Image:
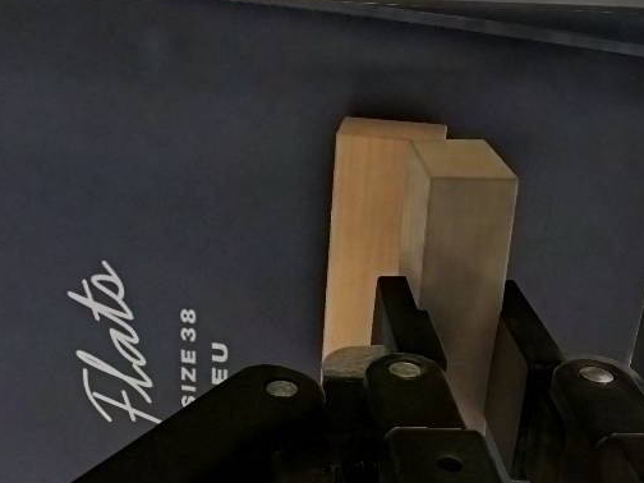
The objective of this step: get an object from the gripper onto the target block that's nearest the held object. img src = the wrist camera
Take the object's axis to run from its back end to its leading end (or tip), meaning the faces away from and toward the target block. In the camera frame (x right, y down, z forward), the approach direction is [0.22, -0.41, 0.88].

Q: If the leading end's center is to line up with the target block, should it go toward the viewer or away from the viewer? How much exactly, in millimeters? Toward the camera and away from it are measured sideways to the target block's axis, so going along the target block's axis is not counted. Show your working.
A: Leading end at [429, 315], target block at [376, 282]
Gap along the axis ≈ 33.5 mm
Pushed straight on, it lands at [435, 250]
Its miss has a component of 40.9 px toward the viewer
Scale that way ≈ 3.67 px/mm
Offset = 40.9 / 3.67 = 11.1 mm
Answer: Away, 11.1 mm
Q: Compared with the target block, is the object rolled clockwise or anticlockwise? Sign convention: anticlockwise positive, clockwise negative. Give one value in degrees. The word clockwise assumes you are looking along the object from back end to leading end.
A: 1
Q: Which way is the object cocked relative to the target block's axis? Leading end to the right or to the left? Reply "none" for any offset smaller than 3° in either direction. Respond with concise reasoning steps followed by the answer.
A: Leading end at [429, 315]
20 mm back along its center line: [447, 363]
If it were straight, that would be at [425, 366]
The difference has a component of 21.5 px to the right
At about 5.49 px/mm, that's 21.5 / 5.49 = 3.9 mm
Its back end leans asin(3.9 / 20) = 11° that way, so its leading end points to the left
Answer: Left
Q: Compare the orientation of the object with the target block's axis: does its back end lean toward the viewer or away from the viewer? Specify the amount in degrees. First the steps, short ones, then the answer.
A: Leading end at [429, 315]
20 mm back along its center line: [447, 363]
If it were straight, that would be at [425, 366]
The difference has a component of 5.4 px toward the viewer
At about 4.6 px/mm, that's 5.4 / 4.6 = 1.2 mm
Its back end leans asin(1.2 / 20) = 3° that way, so its leading end points away from the viewer
Answer: Toward, 3°
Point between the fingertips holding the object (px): [438, 324]
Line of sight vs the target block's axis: 27°
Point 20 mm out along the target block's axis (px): [368, 320]
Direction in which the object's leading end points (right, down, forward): [0.02, -0.38, 0.92]
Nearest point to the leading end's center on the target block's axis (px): [361, 350]
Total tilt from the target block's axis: 12°
